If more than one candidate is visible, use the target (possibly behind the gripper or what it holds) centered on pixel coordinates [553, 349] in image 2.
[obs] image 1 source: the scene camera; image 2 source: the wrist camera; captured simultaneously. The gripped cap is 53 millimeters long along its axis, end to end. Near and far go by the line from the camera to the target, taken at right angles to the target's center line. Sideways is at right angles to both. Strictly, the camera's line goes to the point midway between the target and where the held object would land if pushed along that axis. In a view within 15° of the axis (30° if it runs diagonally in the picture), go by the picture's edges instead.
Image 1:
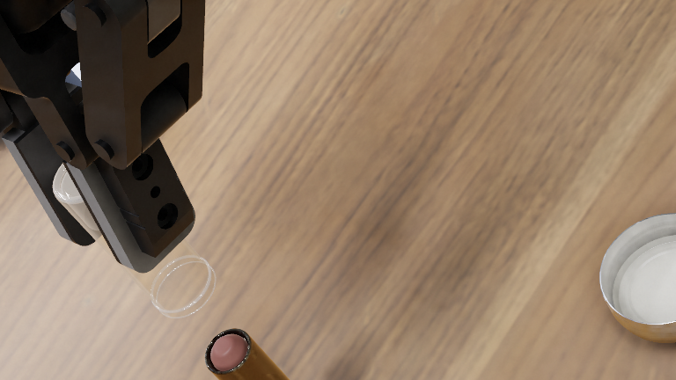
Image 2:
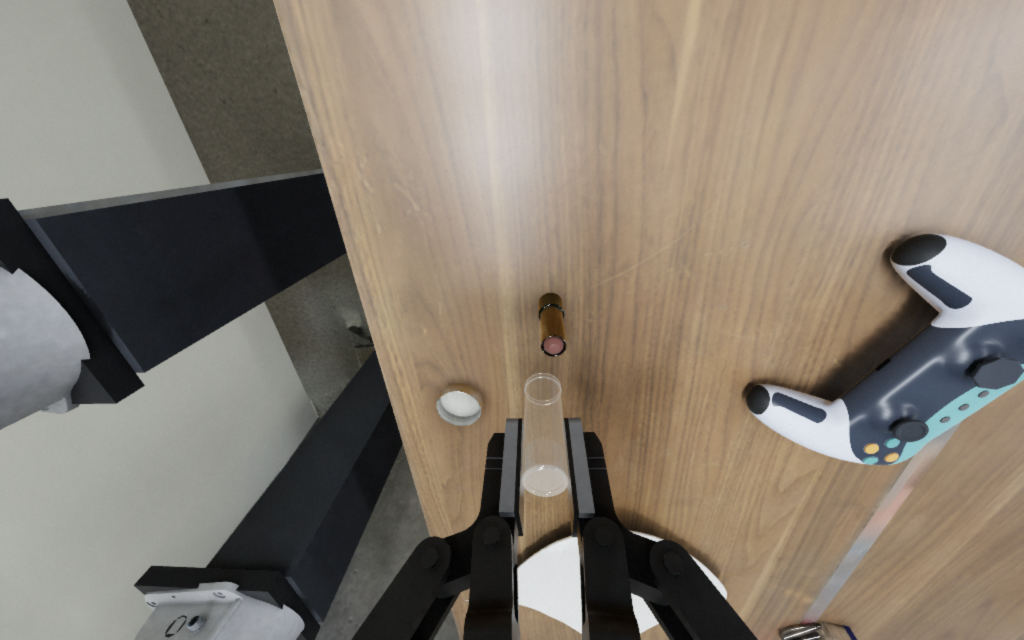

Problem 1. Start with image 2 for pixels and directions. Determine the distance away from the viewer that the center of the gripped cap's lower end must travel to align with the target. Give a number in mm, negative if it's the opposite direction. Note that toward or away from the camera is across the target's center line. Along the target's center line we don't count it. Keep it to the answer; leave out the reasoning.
-1.3

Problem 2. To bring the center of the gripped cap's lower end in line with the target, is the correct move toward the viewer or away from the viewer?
Toward

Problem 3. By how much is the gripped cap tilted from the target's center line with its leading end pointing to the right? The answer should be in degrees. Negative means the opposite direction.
0

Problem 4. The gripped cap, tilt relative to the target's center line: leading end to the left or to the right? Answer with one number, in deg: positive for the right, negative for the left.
0

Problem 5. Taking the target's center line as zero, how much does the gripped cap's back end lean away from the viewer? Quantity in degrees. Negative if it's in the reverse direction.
1
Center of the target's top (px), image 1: (222, 345)
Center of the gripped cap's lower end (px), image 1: (186, 289)
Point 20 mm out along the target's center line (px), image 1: (188, 309)
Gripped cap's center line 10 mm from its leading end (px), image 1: (167, 269)
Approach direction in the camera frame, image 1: [0.41, 0.57, 0.71]
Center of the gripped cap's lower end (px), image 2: (542, 387)
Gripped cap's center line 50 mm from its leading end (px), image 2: (544, 476)
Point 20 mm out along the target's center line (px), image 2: (555, 370)
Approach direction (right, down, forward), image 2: [0.07, -0.47, 0.88]
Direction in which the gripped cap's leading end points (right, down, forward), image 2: [0.06, -0.49, 0.87]
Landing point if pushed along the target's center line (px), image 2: (542, 351)
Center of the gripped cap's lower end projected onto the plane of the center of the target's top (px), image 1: (241, 349)

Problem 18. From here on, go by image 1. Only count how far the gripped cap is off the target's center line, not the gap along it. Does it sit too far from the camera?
No.

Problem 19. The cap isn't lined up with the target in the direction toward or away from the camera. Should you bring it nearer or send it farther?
Farther

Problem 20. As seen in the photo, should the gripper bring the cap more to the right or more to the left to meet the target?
It should bring it more to the left.

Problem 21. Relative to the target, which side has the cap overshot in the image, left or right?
Right
